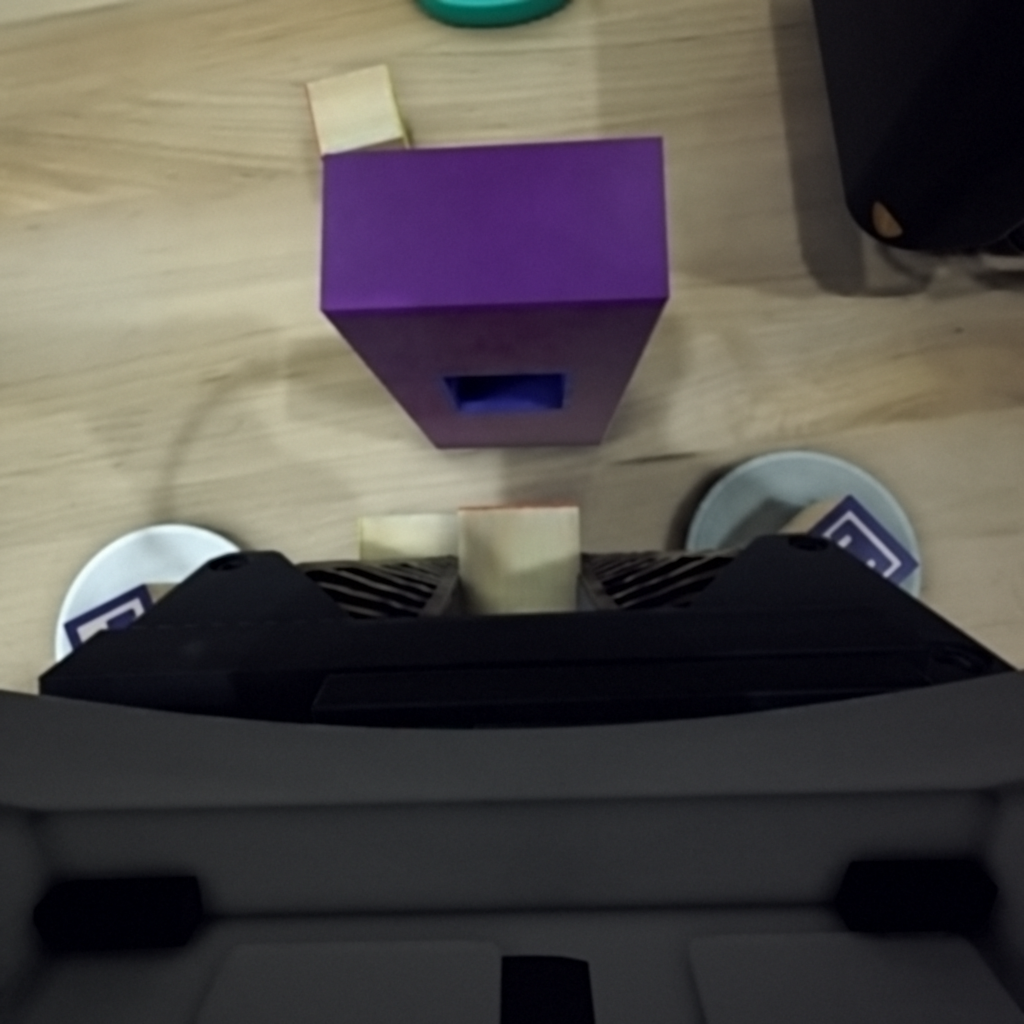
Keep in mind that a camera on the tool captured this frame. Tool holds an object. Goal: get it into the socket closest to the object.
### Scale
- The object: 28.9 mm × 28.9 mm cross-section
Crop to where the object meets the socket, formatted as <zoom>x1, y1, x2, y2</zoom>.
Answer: <zoom>340, 240, 750, 650</zoom>
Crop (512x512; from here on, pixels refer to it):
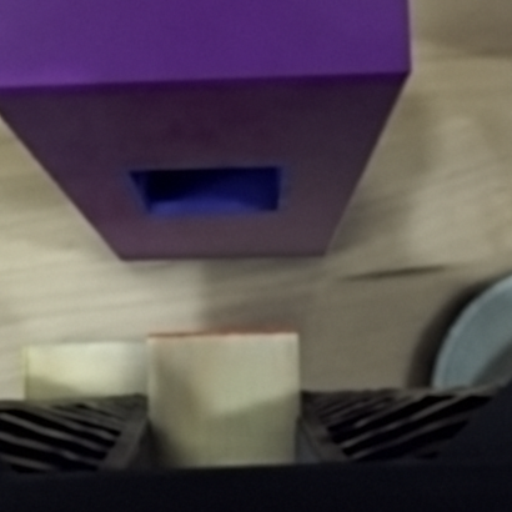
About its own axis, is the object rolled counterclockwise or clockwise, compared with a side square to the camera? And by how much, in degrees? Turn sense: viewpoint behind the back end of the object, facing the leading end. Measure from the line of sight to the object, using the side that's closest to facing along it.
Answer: 0 degrees
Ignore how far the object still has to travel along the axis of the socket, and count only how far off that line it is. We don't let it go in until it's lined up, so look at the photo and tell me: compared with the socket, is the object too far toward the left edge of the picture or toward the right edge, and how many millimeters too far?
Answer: Toward the right edge, 2.3 mm
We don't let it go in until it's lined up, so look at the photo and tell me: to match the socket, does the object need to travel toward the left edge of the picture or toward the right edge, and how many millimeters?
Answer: Toward the left edge, 2.3 mm
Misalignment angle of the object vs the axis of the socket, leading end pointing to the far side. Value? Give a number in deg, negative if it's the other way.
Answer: -1
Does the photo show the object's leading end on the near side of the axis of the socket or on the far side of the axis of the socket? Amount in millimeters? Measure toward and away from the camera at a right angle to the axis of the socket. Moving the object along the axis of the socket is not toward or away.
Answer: Far side, 3.3 mm
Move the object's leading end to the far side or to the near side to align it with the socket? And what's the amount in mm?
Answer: Near side, 3.3 mm
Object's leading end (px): (222, 338)
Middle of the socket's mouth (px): (209, 192)
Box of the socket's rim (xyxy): [127, 166, 283, 214]
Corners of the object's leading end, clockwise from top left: (147, 333), (298, 329), (284, 341), (160, 345)
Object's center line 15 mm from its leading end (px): (224, 408)
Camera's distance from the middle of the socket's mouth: 15.4 cm
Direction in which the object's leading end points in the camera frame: [-0.03, -1.00, 0.09]
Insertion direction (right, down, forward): [-0.01, -0.99, 0.11]
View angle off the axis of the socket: 72 degrees
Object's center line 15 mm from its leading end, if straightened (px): (223, 408)
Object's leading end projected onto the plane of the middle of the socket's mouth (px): (220, 197)
